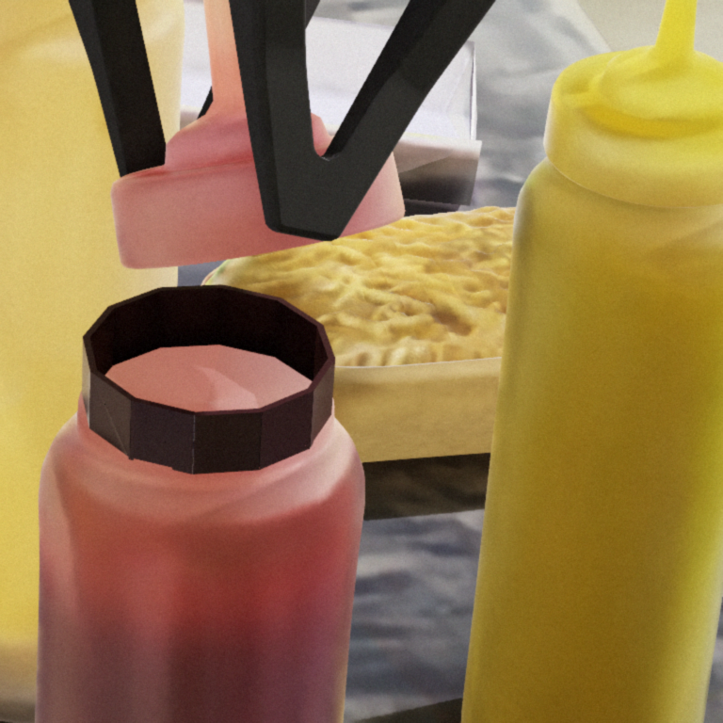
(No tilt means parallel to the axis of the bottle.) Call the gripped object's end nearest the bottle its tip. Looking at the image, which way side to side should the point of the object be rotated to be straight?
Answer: Left

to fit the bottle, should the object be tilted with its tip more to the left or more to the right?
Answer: left

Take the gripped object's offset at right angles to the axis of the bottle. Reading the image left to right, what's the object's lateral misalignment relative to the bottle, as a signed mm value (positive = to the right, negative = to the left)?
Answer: +10 mm

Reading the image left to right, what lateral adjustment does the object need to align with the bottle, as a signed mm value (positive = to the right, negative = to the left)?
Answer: -10 mm

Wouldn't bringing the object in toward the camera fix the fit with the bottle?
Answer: Yes

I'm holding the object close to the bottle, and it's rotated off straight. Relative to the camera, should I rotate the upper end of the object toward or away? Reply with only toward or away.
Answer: toward
